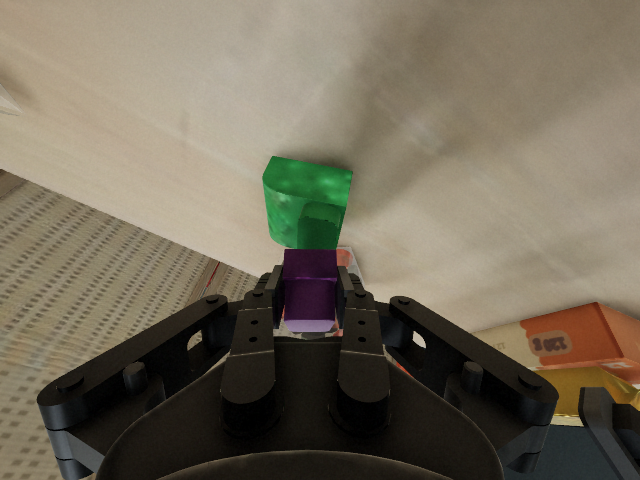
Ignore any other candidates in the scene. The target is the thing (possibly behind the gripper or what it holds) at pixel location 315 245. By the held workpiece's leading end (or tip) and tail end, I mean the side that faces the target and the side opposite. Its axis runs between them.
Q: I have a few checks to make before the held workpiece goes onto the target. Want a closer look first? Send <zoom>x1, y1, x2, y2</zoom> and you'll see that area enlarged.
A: <zoom>220, 170, 420, 370</zoom>
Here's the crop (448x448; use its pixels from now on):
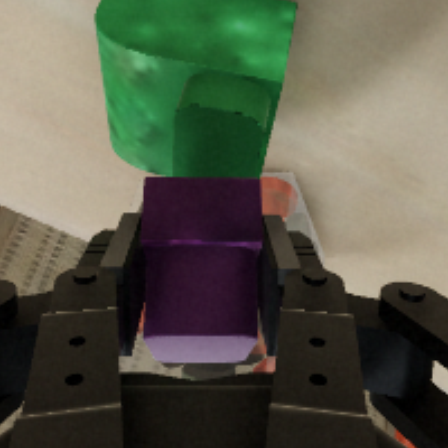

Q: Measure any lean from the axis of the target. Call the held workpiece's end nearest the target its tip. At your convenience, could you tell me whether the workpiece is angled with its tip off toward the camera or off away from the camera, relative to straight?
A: Toward

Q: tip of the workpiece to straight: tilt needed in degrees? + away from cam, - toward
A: +10°

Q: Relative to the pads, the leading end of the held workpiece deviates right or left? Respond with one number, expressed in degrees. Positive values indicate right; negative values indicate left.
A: 0

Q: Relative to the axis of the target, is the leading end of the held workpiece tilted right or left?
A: left

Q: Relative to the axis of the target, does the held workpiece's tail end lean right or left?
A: right
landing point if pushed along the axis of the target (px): (213, 173)

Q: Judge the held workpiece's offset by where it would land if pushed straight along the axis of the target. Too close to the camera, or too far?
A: Too far.
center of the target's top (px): (213, 168)
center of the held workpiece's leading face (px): (202, 218)
